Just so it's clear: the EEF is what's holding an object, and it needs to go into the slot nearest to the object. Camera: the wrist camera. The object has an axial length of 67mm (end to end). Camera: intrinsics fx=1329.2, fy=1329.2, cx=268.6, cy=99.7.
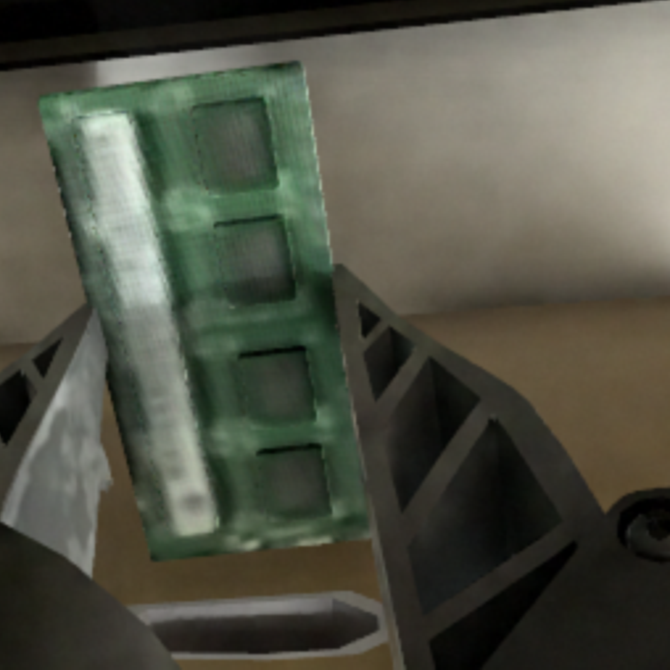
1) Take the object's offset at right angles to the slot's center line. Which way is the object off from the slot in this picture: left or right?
right

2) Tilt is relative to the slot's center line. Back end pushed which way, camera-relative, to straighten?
Away from the camera.

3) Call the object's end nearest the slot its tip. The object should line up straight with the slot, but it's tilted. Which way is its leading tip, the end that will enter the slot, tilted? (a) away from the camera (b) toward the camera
a

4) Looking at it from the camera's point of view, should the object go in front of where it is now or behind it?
front

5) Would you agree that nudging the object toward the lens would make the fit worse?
No

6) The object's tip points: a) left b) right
b

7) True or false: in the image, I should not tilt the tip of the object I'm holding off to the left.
False

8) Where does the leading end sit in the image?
[261, 548]

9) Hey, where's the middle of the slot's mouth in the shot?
[245, 628]

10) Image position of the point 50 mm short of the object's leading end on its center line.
[195, 215]

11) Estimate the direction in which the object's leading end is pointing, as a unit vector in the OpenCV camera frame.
[0.14, 0.89, 0.44]

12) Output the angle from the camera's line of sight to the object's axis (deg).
46°

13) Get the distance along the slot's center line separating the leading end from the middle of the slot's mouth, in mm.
10.7 mm

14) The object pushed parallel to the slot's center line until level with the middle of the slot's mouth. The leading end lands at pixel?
[268, 614]

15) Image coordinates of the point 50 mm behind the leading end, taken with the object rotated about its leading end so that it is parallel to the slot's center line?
[221, 192]
